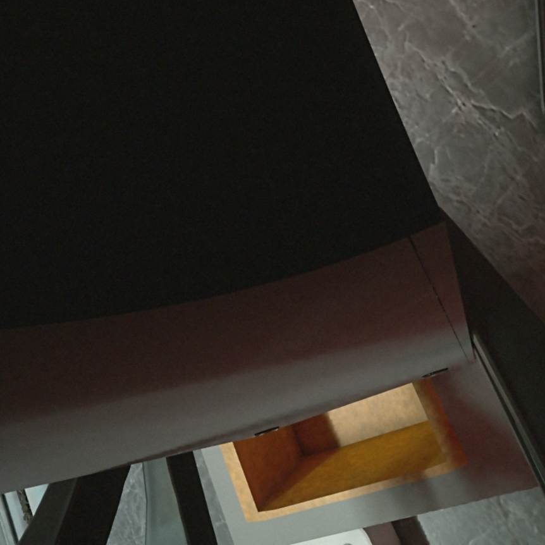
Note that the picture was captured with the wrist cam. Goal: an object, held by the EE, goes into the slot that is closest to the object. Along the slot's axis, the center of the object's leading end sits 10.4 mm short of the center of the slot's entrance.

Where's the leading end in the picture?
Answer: (345, 355)
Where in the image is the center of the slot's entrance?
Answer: (328, 447)
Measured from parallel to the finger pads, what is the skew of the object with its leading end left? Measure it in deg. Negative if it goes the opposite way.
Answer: 1
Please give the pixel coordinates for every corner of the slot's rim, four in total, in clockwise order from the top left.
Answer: (229, 433), (406, 371), (447, 463), (258, 514)
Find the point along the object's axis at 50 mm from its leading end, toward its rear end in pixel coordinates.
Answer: (272, 339)
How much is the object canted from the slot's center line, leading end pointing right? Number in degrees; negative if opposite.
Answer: -1
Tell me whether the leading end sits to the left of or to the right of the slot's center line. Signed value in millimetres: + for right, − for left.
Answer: 9
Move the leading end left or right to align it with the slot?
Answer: Left
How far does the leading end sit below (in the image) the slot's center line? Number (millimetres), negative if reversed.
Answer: -33
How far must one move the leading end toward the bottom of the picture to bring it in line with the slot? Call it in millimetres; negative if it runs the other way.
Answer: 33
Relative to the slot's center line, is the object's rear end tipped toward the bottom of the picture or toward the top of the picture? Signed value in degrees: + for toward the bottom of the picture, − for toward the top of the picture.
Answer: -19
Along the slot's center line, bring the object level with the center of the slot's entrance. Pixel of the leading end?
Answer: (355, 346)
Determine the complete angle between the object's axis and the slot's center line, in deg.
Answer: 19°
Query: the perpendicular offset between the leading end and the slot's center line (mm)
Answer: 34 mm
